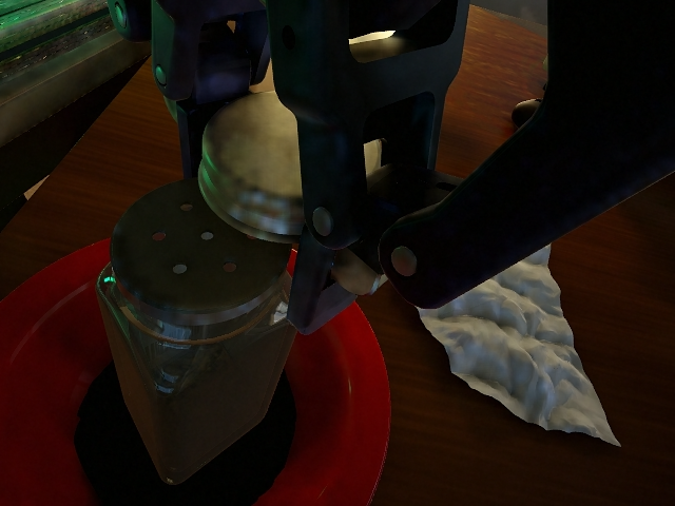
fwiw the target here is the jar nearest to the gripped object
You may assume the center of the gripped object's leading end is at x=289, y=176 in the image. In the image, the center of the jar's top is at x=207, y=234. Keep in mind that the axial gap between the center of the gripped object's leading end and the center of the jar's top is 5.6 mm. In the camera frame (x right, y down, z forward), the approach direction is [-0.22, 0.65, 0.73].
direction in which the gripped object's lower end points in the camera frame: [-0.20, 0.65, 0.73]
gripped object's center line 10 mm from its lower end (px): x=294, y=144
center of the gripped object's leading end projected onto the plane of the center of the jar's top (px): x=286, y=193
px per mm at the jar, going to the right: 4.5
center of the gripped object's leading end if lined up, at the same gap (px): x=207, y=217
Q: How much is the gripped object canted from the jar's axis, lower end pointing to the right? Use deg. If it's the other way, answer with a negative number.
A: +1
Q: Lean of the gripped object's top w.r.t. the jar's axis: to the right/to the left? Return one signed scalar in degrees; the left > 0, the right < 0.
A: +1
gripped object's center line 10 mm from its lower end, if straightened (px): x=295, y=144
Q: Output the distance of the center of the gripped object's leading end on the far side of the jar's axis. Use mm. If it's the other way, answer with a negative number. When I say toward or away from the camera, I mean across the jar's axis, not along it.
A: +17.8
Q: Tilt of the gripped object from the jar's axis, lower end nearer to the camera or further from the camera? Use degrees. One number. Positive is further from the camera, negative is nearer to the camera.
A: 0
